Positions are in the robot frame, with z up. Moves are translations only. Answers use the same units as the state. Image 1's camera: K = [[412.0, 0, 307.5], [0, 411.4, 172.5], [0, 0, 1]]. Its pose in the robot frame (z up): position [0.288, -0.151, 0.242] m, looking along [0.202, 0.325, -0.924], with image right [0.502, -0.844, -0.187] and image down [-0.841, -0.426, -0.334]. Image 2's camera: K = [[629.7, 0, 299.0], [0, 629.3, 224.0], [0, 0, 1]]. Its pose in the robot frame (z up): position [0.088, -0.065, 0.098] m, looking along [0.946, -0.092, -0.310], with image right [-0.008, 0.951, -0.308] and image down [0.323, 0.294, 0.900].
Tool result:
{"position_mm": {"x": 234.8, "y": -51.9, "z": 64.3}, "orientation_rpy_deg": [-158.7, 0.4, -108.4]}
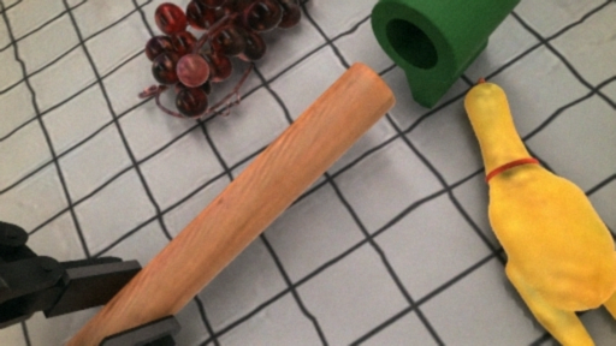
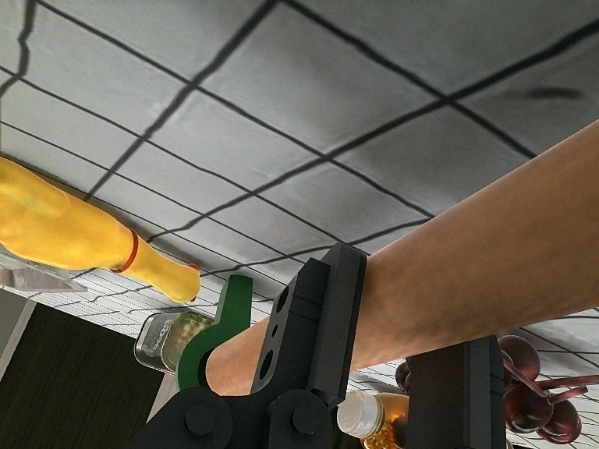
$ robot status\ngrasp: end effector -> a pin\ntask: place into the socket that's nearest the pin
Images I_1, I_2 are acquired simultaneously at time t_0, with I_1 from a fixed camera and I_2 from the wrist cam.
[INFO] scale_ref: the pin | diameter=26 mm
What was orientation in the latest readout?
[-158.7, 0.4, -108.4]
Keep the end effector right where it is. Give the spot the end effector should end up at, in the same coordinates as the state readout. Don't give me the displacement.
{"x": 234.8, "y": -51.9, "z": 64.3}
